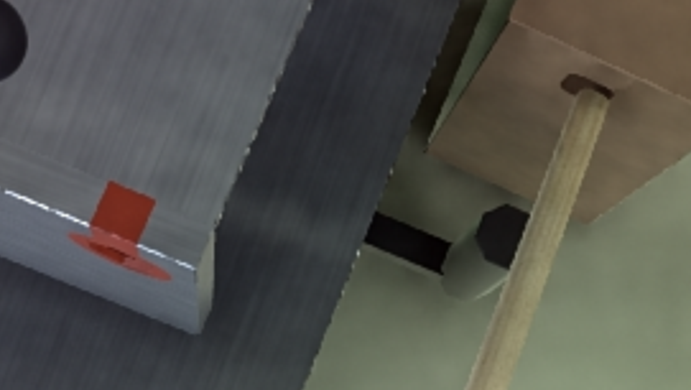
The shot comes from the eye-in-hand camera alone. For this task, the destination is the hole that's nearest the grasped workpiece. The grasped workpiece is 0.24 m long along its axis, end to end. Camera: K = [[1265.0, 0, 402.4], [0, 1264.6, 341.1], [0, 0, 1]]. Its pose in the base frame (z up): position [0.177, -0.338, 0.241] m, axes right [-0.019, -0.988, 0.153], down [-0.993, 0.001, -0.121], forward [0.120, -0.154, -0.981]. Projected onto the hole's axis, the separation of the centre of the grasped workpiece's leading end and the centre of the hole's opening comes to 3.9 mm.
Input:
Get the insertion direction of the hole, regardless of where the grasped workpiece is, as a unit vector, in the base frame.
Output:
[0.92, -0.40, 0.00]
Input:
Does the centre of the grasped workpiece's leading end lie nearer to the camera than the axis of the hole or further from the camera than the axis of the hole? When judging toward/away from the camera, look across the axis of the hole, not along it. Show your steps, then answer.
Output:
Leading end at (591, 101), hole at (586, 89)
Gap along the axis ≈ 3.9 mm
Pushed straight in, it lands at (597, 87)
Its miss has a component of 6.2 px nearer to the camera
Scale that way ≈ 1.7 px/mm
Offset = 6.2 / 1.7 = 3.6 mm
Final answer: Nearer
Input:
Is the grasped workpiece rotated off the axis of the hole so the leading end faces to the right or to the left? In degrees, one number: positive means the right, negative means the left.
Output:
-1
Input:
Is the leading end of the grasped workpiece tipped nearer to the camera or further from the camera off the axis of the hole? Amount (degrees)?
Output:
Further, 24 deg
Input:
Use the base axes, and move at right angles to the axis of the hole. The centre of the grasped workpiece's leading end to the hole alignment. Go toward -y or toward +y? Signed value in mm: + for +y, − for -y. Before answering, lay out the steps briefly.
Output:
Move to the right ≈ -2.1 mm, along [-0.39, -0.91, 0.16]
Move further from the camera ≈ 3.6 mm, along [-0.06, -0.15, -0.99]
y: -2.1 × -0.91 + 3.6 × -0.15 = 1.4 mm
Final answer: 1.4
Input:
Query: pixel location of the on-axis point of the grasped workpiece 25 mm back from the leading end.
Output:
(565, 173)
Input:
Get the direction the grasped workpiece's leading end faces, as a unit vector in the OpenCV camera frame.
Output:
[0.32, -0.76, 0.56]
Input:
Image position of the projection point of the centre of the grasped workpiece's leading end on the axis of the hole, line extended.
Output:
(580, 104)
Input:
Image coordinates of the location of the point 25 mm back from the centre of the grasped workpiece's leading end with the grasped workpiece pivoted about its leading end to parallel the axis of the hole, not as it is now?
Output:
(554, 195)
